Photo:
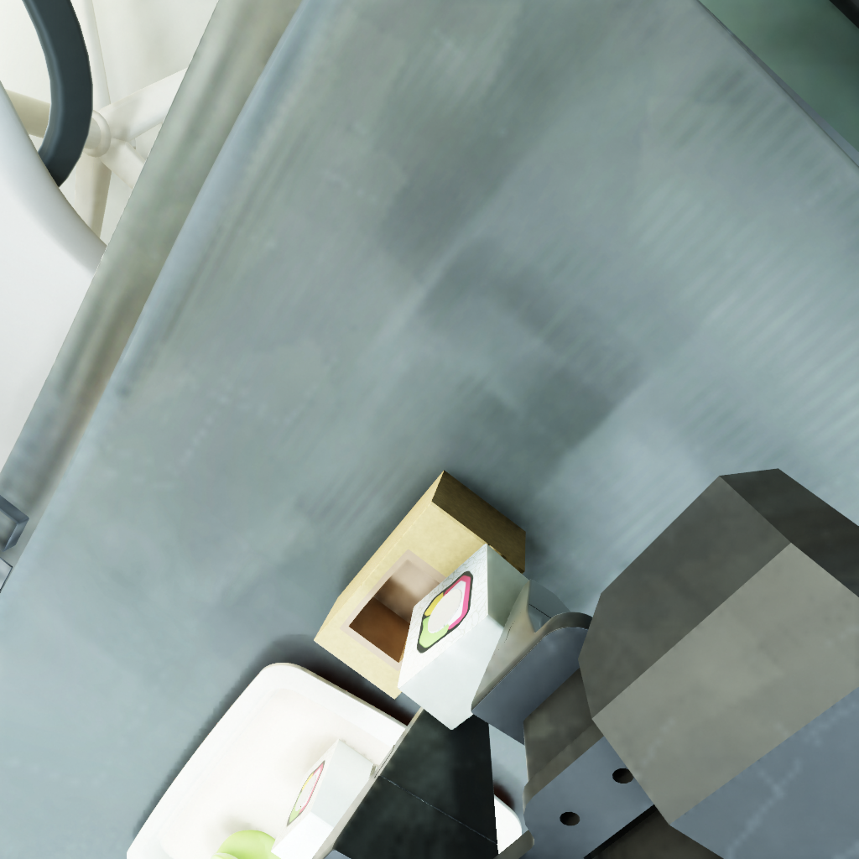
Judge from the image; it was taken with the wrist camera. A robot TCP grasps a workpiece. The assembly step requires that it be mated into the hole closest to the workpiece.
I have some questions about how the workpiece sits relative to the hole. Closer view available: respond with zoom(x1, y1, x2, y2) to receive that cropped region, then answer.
zoom(230, 390, 660, 820)
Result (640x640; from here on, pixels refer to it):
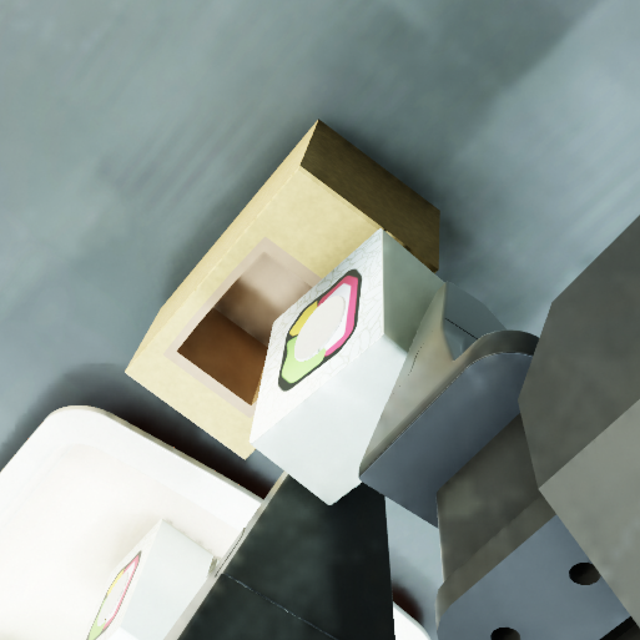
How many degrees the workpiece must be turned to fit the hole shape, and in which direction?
6° counterclockwise
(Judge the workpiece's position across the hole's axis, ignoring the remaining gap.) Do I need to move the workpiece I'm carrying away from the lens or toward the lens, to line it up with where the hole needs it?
I need to move it away from the lens.
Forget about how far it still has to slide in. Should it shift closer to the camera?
No
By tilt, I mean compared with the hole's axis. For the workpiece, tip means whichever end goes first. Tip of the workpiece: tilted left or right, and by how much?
Left by 5°
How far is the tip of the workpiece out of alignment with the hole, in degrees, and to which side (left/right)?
5 degrees, left
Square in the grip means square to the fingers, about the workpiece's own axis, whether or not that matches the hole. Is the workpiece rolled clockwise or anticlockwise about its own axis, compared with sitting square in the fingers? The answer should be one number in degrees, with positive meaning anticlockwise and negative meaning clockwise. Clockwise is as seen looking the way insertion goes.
-8
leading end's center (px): (359, 303)
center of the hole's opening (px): (257, 331)
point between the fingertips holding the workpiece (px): (404, 350)
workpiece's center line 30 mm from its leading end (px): (355, 397)
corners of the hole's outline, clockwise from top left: (262, 250), (345, 311), (252, 406), (174, 350)
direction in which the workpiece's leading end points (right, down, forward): [0.10, -0.32, 0.94]
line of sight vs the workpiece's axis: 36 deg
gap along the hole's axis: 3.5 mm
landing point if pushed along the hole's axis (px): (360, 294)
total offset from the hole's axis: 29.7 mm
